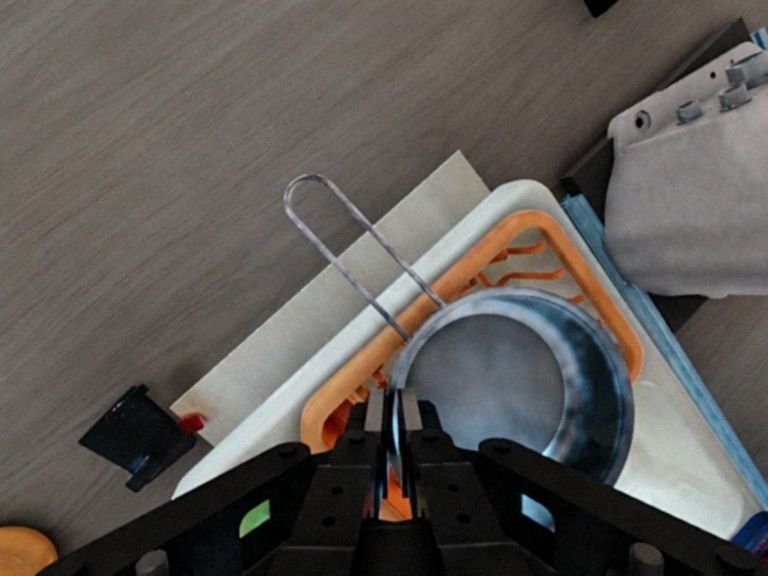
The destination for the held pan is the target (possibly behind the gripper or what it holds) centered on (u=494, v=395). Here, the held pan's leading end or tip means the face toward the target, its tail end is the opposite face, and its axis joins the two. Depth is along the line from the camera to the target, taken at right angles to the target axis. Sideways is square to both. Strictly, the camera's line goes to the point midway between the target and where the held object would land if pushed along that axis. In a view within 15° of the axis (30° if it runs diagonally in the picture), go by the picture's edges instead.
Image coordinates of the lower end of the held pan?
[485, 396]
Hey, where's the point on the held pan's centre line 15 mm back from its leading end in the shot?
[498, 405]
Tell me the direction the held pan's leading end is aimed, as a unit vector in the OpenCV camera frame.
[-0.11, 0.02, 0.99]
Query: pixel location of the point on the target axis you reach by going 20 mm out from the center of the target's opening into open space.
[517, 412]
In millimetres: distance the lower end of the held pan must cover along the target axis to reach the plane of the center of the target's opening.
9.7 mm
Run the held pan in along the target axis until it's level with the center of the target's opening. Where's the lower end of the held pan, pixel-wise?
[475, 388]
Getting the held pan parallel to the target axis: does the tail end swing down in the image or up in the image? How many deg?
1° down
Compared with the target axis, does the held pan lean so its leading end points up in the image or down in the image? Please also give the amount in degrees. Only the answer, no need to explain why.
1° down
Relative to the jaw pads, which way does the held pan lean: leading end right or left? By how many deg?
7° left
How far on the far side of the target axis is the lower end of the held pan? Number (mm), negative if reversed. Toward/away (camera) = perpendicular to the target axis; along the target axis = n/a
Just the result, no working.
-10.4
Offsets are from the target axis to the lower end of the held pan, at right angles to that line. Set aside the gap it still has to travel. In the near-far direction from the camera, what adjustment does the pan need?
Move it farther from the camera.
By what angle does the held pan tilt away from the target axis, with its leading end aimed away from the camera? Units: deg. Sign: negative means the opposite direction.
11
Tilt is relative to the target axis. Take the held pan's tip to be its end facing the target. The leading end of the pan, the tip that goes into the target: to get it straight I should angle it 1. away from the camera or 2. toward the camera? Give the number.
2
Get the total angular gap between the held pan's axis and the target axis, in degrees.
11
